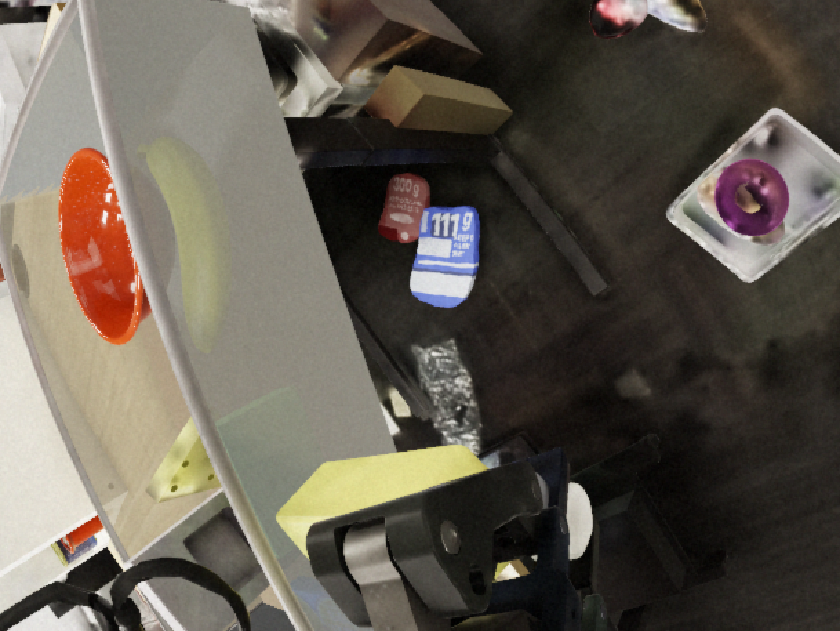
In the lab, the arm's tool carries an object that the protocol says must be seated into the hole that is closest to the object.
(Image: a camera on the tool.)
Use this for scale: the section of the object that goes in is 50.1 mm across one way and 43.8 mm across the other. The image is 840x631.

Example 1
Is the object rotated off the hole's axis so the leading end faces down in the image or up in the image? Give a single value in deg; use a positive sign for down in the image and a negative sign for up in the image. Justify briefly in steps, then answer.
Leading end at (327, 523)
50 mm back along its center line: (398, 523)
If it were straight, that would be at (391, 505)
The difference has a component of 19.7 px down in the image
At about 2.32 px/mm, that's 19.7 / 2.32 = 8.5 mm
Its tail end leans asin(8.5 / 50) = 10° that way, so its leading end points up in the image
=> -10
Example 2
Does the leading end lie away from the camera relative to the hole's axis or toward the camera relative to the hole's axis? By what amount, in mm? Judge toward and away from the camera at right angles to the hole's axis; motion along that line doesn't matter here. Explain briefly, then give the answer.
Leading end at (327, 523), hole at (228, 552)
Gap along the axis ≈ 116.5 mm
Pushed straight in, it lands at (236, 547)
Its miss has a component of 10.0 px away from the camera
Scale that way ≈ 1.31 px/mm
Offset = 10.0 / 1.31 = 7.6 mm
=> Away, 7.6 mm
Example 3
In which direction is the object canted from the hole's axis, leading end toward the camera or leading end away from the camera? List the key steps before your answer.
Leading end at (327, 523)
50 mm back along its center line: (398, 523)
If it were straight, that would be at (391, 505)
The difference has a component of 3.6 px away from the camera
At about 1.74 px/mm, that's 3.6 / 1.74 = 2.1 mm
Its tail end leans asin(2.1 / 50) = 2° that way, so its leading end points toward the camera
=> Toward
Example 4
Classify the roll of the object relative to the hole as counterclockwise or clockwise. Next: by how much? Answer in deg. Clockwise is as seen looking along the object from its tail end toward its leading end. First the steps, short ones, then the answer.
Across its leading end, its midline runs from (299, 486) to (354, 556)
Matched to the hole, that would run from (303, 482) to (350, 560)
So it's rolled about 7° counterclockwise
=> Counterclockwise, 7 deg
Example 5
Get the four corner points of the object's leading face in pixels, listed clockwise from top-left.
(324, 458), (375, 527), (331, 587), (271, 517)
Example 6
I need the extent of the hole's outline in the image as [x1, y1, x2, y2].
[181, 503, 271, 602]
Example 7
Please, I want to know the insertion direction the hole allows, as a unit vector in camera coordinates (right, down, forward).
[-0.67, 0.35, 0.66]
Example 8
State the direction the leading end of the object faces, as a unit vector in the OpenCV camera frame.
[-0.74, 0.18, 0.65]
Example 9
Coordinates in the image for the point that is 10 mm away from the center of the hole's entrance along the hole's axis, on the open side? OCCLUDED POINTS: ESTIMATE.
(233, 551)
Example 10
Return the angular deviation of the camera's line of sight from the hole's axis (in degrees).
23 deg
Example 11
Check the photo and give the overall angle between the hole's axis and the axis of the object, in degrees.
10 deg
